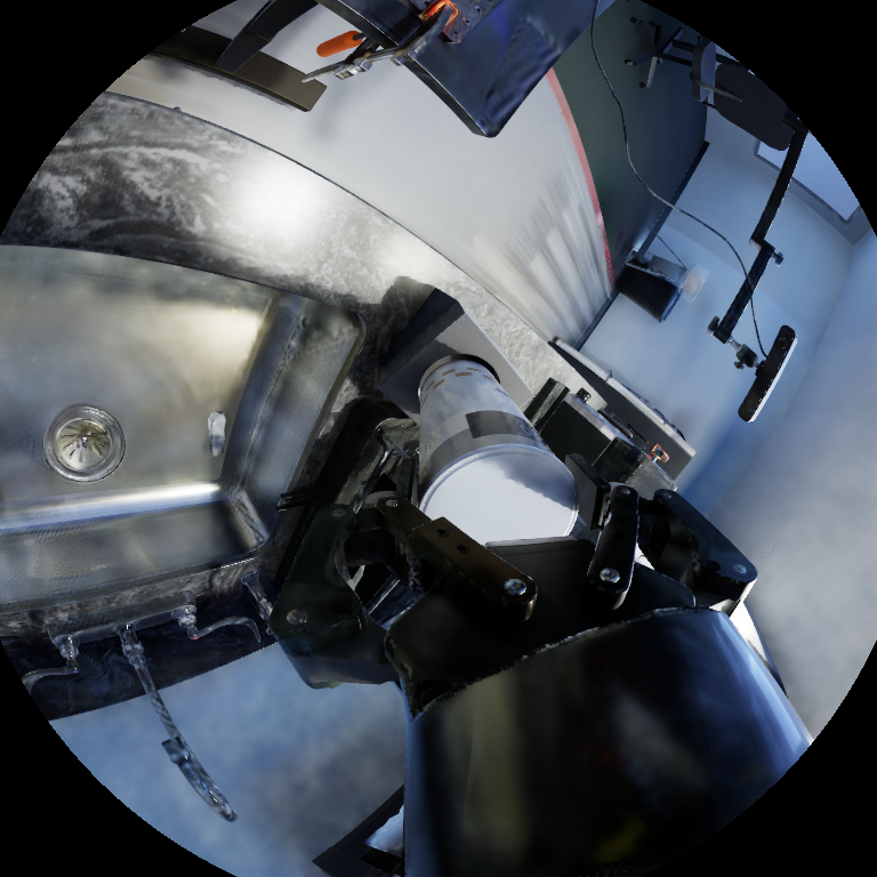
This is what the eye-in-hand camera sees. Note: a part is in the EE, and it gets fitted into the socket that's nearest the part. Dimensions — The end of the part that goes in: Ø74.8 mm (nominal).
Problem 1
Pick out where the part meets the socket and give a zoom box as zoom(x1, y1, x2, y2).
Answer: zoom(310, 240, 680, 610)
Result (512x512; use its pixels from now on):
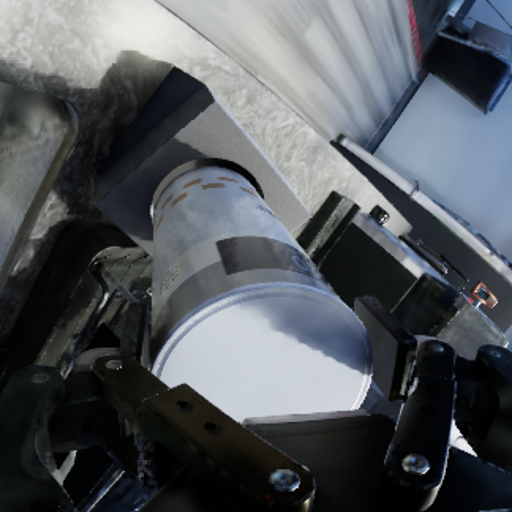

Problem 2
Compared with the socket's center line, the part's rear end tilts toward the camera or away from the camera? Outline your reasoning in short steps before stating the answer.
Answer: Leading end at [209, 221]
50 mm back along its center line: [218, 248]
If it were straight, that would be at [218, 260]
The difference has a component of 12.0 px toward the camera
At about 1.48 px/mm, that's 12.0 / 1.48 = 8.1 mm
Its rear end leans asin(8.1 / 50) = 9° that way, so its leading end points away from the camera
Final answer: Toward

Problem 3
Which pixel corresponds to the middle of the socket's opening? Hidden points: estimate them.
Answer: [208, 212]

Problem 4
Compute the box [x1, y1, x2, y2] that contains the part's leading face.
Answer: [153, 166, 263, 271]

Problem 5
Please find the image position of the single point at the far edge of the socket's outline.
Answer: [220, 259]

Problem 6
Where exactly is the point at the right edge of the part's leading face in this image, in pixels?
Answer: [262, 207]

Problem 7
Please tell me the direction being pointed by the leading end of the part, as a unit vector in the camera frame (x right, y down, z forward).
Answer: [-0.04, -0.41, 0.91]

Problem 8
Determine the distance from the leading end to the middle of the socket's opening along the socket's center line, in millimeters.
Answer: 13.9

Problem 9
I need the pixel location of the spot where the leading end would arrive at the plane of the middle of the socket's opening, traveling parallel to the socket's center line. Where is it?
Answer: [206, 211]

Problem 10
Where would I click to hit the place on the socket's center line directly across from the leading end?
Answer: [211, 221]
